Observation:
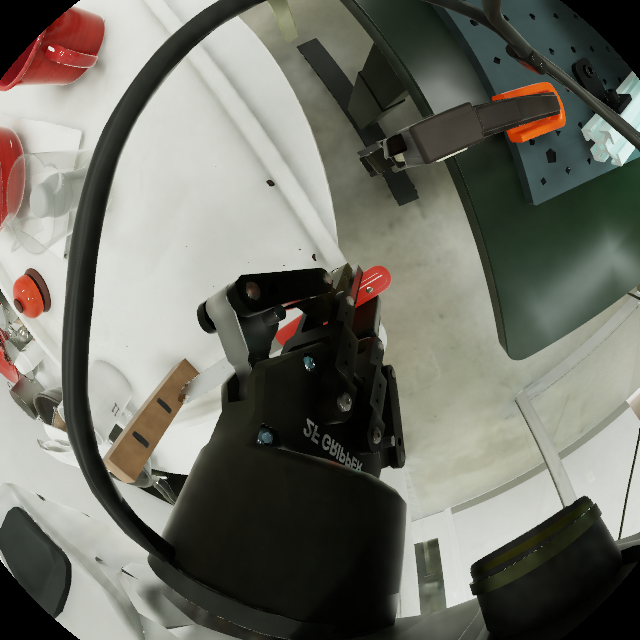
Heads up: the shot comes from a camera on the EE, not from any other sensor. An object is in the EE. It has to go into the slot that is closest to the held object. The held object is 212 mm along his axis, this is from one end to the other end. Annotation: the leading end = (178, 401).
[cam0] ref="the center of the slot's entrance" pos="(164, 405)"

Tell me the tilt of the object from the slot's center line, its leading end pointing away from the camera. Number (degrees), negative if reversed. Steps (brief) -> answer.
If it were straight, the object would be seen about 36° from end-on
It's seen about 40° from end-on
Its back end leans 40 - 36 = 4° further from the camera, so its leading end points nearer to the camera
=> -4
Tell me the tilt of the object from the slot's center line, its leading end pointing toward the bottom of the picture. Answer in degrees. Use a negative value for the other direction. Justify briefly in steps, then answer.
Leading end at (178, 401)
50 mm back along its center line: (210, 380)
If it were straight, that would be at (209, 383)
The difference has a component of 1.6 px toward the top of the picture
At about 1.22 px/mm, that's 1.6 / 1.22 = 1.3 mm
Its back end leans asin(1.3 / 50) = 1° that way, so its leading end points toward the bottom of the picture
=> 1
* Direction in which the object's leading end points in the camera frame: [-0.82, 0.51, 0.27]
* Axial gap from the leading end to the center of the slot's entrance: 23.4 mm
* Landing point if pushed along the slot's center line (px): (167, 407)
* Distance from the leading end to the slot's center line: 3.8 mm
